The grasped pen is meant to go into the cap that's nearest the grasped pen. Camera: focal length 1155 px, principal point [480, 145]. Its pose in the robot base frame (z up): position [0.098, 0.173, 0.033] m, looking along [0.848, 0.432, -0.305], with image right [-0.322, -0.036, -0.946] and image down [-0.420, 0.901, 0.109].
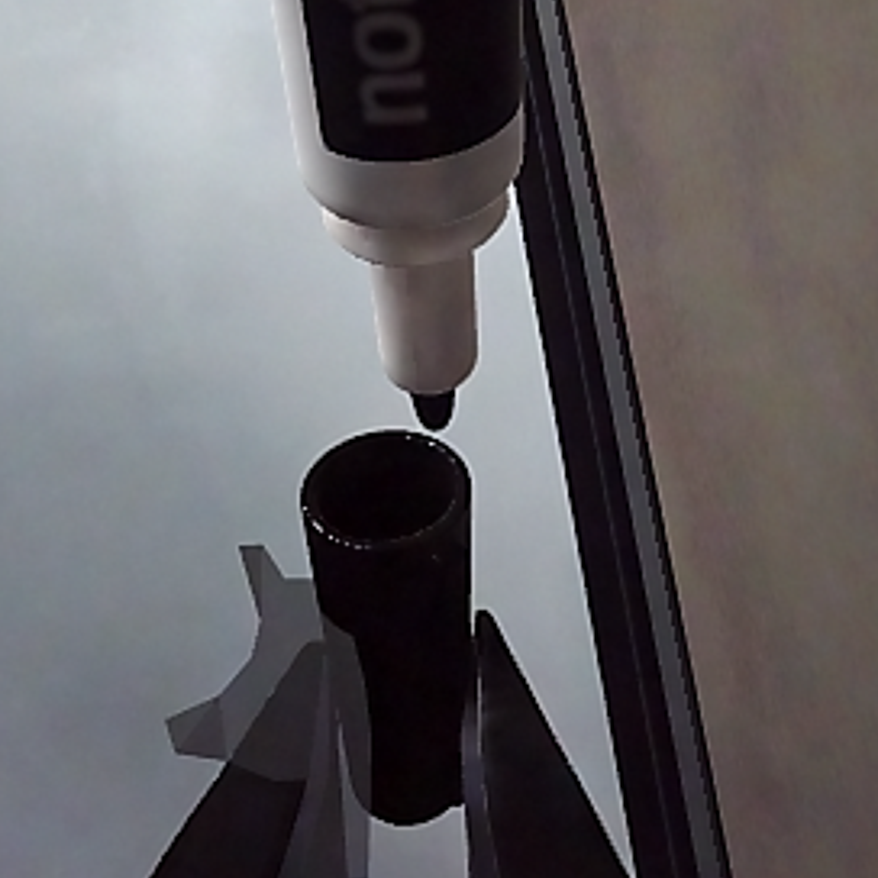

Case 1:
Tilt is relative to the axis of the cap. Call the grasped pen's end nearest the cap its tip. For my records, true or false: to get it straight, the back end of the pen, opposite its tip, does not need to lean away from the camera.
False
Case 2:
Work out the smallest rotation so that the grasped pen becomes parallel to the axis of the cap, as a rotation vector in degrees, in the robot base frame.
[4, 0, 9]
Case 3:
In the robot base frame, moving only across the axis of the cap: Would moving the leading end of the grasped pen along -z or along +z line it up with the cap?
+z
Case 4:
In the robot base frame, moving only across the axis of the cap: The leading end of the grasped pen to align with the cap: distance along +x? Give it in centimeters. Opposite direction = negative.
0.25
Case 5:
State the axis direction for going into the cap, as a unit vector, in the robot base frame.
[0.00, 1.00, -0.06]
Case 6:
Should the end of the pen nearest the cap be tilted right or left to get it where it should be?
left
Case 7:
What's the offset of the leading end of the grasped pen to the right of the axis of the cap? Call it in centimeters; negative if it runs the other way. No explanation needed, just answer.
0.43
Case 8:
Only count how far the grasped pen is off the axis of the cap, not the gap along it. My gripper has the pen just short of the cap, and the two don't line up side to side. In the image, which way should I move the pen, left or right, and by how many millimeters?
Left, 4.3 mm
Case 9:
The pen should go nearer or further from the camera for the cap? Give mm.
Further, 1.6 mm.
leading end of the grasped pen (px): [435, 426]
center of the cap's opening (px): [385, 485]
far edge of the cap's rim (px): [384, 437]
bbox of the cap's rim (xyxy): [315, 438, 455, 538]
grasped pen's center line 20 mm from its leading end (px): [418, 235]
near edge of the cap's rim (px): [387, 538]
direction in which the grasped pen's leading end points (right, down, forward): [0.04, 0.81, 0.59]
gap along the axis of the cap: 0.72 cm
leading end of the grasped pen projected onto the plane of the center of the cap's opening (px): [439, 494]
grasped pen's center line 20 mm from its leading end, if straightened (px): [425, 208]
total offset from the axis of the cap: 0.46 cm
